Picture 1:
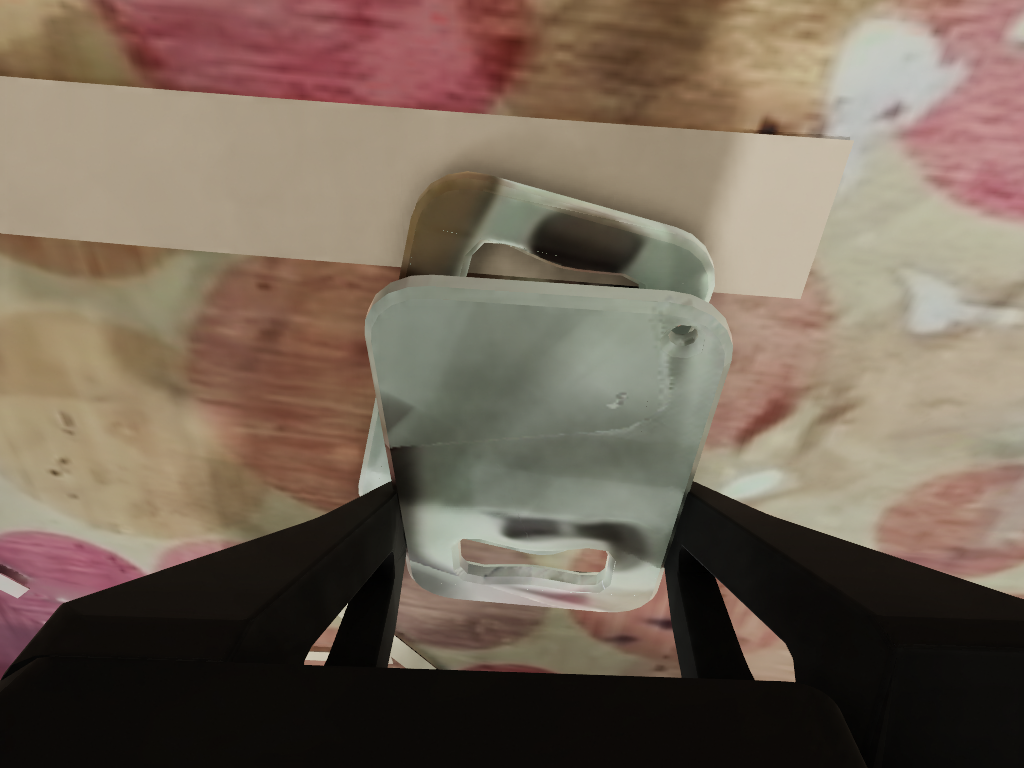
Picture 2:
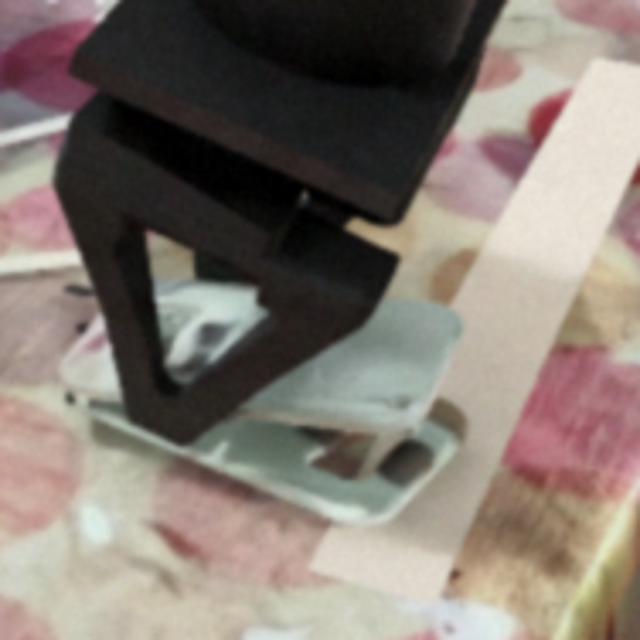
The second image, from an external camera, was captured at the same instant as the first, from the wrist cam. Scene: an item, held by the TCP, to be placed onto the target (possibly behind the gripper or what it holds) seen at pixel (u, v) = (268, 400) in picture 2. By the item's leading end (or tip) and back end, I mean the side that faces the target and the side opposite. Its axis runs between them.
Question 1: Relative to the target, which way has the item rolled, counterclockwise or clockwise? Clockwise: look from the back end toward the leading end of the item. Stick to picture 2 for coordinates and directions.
counterclockwise
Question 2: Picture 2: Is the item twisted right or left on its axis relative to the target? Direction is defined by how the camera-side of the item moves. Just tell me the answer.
right
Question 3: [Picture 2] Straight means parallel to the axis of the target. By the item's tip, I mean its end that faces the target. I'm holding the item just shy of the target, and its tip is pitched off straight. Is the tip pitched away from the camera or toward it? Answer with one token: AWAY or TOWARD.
TOWARD
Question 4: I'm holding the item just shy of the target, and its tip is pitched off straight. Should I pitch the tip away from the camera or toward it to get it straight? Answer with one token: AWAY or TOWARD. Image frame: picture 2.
AWAY
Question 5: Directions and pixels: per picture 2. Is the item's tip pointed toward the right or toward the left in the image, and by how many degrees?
Toward the right, 7.0°
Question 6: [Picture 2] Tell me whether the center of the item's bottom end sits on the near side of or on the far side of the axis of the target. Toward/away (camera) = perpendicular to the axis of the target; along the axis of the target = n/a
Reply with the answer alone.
near side
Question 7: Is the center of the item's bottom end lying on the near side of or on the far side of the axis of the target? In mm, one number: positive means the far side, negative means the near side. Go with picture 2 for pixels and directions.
-5
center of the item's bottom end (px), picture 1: (538, 470)
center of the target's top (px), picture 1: (512, 407)
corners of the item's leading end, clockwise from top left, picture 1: (360, 264), (745, 289), (649, 598), (414, 578)
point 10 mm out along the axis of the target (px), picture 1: (508, 446)
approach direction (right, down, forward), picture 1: [0.08, -0.65, 0.76]
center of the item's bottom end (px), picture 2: (261, 358)
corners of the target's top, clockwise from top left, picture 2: (57, 390), (177, 295), (485, 411), (377, 526)
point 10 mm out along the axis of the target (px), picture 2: (268, 364)
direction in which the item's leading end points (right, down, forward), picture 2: [0.15, 0.93, 0.33]
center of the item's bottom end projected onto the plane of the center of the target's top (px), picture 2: (260, 414)
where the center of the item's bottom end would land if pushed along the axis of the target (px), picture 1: (542, 409)
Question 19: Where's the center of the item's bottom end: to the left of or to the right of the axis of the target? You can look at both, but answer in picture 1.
right
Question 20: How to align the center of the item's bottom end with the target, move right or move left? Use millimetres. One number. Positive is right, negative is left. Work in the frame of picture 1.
-6
